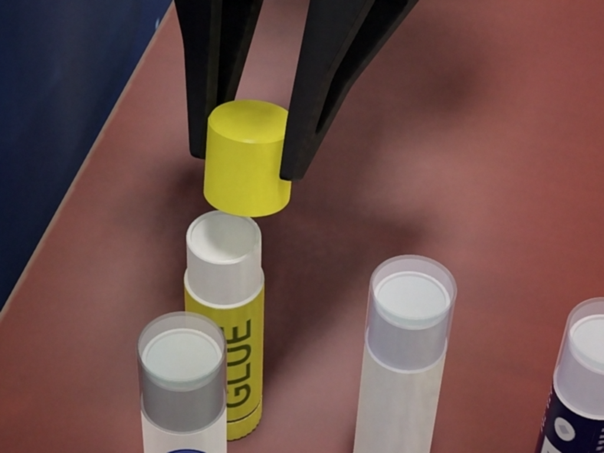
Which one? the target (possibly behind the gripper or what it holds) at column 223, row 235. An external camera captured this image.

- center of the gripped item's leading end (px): [246, 194]
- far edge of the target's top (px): [224, 208]
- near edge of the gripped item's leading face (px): [247, 217]
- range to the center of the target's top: 44.9 cm
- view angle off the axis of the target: 43.2 degrees
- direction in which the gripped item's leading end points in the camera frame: [-0.09, 0.84, 0.53]
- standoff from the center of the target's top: 17 mm
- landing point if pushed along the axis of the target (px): [246, 235]
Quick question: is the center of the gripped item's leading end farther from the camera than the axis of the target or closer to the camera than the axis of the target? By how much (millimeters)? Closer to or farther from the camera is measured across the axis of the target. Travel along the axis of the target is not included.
0 mm
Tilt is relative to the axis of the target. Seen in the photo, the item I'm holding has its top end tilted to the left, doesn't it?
No
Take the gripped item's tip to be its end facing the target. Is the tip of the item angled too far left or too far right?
Too far left
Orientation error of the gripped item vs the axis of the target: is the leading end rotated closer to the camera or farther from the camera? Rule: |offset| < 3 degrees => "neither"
closer
